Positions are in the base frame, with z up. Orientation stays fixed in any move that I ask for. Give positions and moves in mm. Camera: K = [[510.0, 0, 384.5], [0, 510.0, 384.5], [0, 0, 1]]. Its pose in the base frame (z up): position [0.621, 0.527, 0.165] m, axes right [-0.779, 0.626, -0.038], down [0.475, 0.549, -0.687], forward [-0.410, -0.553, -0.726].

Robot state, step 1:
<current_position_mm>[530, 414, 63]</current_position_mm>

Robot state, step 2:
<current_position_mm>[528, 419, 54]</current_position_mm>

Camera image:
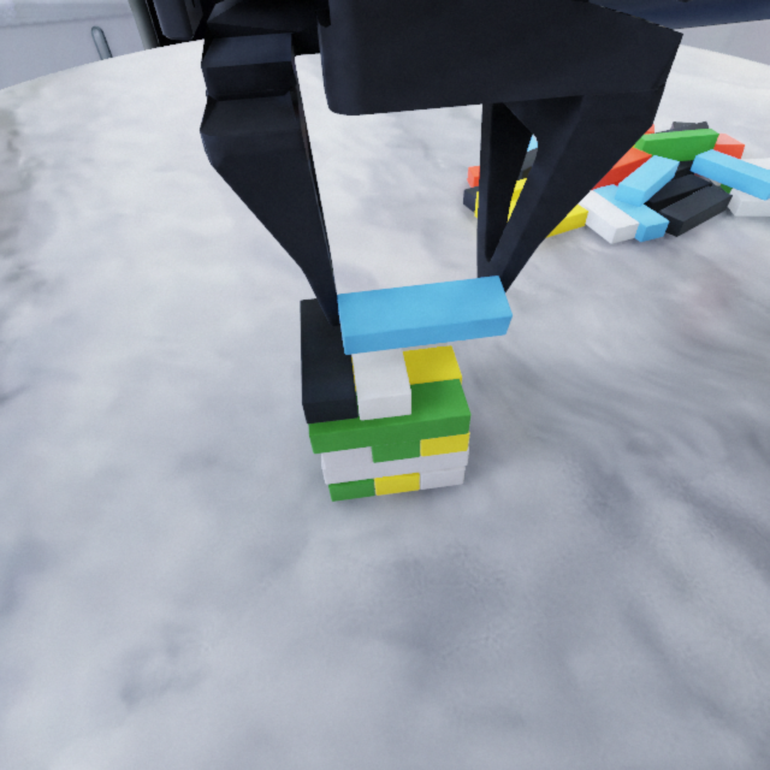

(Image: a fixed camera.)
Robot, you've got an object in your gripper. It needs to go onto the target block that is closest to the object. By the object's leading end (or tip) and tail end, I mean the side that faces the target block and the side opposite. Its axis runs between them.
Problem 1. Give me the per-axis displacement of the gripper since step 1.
[-2, 5, -9]
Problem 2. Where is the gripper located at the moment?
[528, 419, 54]
